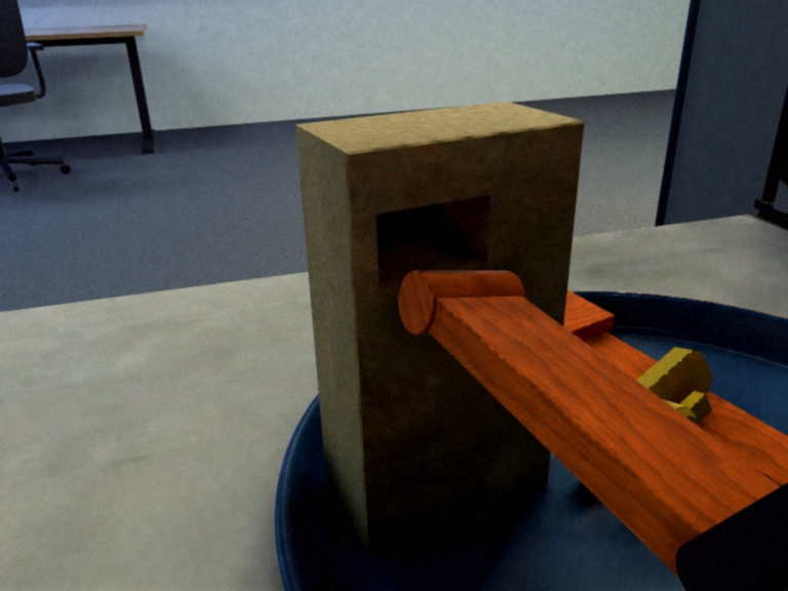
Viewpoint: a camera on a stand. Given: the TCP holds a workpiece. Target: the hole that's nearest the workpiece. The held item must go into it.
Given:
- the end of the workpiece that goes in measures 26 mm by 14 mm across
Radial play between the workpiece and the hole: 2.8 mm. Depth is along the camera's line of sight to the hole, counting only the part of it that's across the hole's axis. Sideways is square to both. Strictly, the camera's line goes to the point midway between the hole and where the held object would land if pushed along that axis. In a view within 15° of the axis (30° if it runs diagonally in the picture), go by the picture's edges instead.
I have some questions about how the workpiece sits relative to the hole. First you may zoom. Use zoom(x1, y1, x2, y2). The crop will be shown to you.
zoom(250, 10, 730, 490)
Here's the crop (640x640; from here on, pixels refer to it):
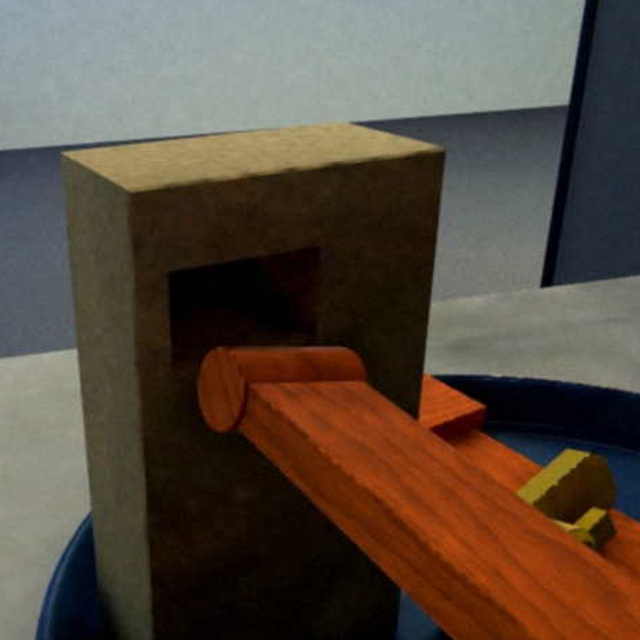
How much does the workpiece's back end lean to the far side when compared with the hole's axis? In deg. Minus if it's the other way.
5
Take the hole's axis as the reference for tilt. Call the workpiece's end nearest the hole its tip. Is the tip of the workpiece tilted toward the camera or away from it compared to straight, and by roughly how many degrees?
Toward the camera, 5°
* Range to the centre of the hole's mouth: 16.6 cm
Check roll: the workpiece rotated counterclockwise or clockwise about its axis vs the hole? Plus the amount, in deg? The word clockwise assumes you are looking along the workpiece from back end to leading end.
Clockwise, 13°
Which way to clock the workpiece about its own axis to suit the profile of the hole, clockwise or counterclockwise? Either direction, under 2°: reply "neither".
Counterclockwise
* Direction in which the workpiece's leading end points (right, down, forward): [-0.46, -0.45, 0.76]
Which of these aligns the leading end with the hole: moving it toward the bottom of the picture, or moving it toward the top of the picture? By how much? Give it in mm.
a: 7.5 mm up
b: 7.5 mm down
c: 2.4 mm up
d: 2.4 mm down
a
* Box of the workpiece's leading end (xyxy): [193, 347, 326, 393]
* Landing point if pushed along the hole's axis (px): [227, 343]
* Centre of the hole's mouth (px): [246, 308]
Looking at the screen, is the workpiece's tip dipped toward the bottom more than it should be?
No
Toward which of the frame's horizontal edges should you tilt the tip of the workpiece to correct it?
Toward the bottom edge
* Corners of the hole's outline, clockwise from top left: [168, 271], [320, 245], [316, 340], [171, 371]
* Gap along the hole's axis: 13.5 mm
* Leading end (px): [261, 370]
